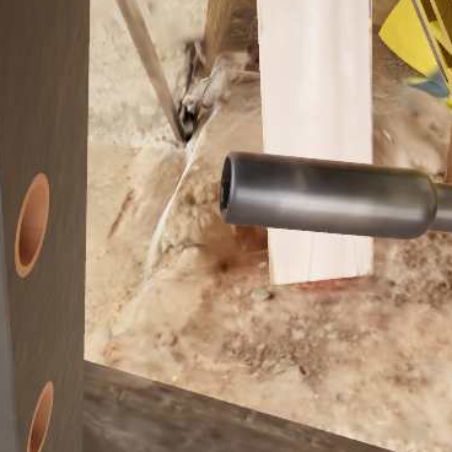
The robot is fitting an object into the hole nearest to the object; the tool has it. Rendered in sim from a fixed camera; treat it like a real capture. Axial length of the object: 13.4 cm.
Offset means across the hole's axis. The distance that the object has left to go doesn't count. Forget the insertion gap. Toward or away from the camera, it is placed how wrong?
Too far away from the camera
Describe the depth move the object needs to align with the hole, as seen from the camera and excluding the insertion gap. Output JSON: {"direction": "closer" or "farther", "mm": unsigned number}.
{"direction": "closer", "mm": 3}
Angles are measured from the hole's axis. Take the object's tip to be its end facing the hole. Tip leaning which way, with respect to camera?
Toward the camera.
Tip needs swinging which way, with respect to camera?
Away from the camera.
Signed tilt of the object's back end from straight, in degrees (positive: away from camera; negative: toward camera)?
+11°
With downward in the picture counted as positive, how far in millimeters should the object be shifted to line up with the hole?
+13 mm
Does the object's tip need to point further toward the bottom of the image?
No
